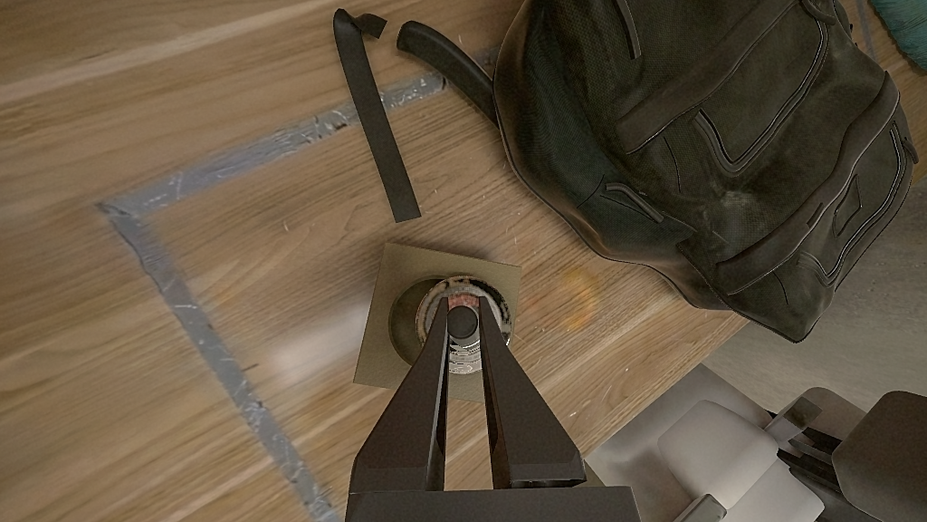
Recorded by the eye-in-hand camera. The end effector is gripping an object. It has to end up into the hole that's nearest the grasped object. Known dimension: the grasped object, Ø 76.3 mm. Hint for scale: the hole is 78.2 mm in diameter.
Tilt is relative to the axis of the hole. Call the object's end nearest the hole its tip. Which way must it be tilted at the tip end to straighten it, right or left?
left

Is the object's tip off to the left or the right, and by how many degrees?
The right, 6.5°

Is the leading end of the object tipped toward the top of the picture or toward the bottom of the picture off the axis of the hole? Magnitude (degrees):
0.9° up
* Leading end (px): (463, 323)
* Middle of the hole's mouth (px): (436, 322)
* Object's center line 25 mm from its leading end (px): (463, 323)
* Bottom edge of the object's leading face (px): (463, 373)
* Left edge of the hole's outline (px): (387, 322)
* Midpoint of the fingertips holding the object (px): (463, 303)
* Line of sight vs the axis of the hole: 1.7°

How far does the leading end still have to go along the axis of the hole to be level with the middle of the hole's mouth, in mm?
Unclear from nearly end-on: roughly 0 to 15 mm. A side view would settle it.
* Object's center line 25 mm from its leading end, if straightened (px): (467, 322)
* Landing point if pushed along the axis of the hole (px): (462, 323)
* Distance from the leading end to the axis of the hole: 21.3 mm
